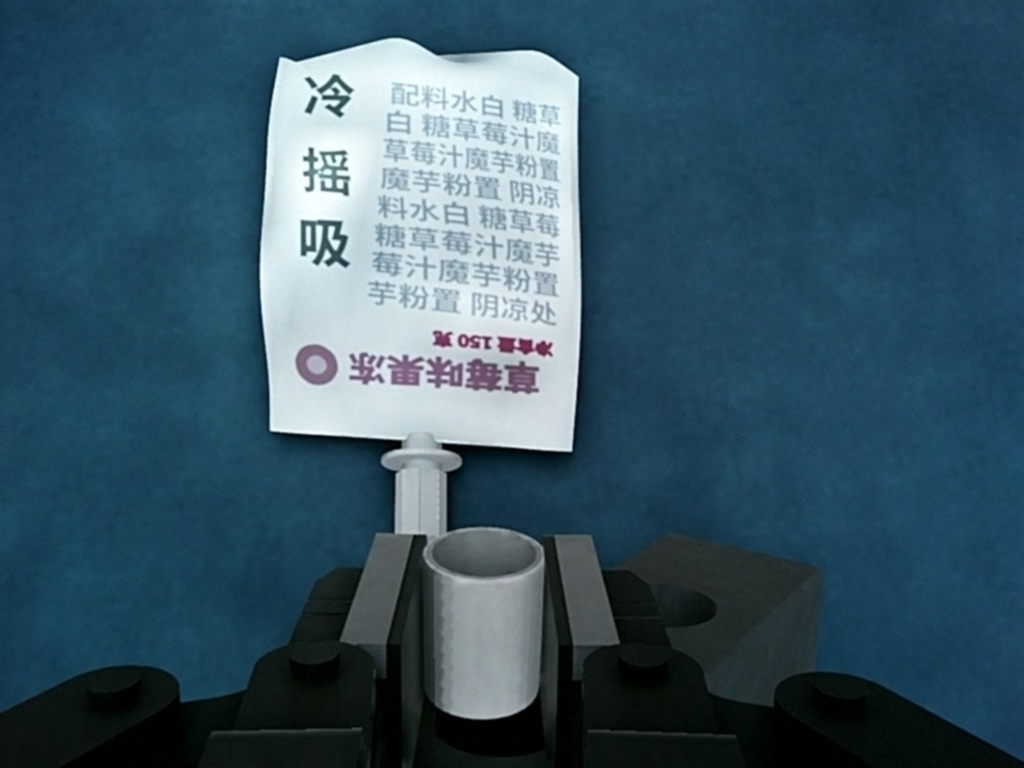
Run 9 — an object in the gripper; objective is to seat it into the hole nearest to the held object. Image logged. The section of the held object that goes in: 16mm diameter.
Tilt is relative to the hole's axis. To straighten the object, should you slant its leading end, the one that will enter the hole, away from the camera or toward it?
toward
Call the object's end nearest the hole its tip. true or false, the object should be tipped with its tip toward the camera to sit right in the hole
true
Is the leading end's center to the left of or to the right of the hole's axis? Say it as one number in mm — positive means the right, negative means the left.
-2.6
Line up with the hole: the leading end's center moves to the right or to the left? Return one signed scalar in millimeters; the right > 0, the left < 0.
2.6
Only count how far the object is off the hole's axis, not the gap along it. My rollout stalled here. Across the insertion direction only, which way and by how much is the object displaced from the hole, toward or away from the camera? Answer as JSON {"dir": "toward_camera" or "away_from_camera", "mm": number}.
{"dir": "toward_camera", "mm": 8.4}
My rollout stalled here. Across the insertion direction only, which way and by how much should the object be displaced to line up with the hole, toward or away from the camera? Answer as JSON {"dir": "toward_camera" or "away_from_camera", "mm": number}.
{"dir": "away_from_camera", "mm": 8.4}
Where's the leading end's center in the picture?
(481, 687)
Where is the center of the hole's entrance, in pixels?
(499, 721)
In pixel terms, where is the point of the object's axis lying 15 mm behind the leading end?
(483, 589)
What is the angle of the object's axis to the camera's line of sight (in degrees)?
57
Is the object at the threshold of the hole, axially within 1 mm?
No
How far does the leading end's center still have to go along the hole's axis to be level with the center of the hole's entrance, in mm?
9.6 mm
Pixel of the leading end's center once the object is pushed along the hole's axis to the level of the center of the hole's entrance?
(480, 751)
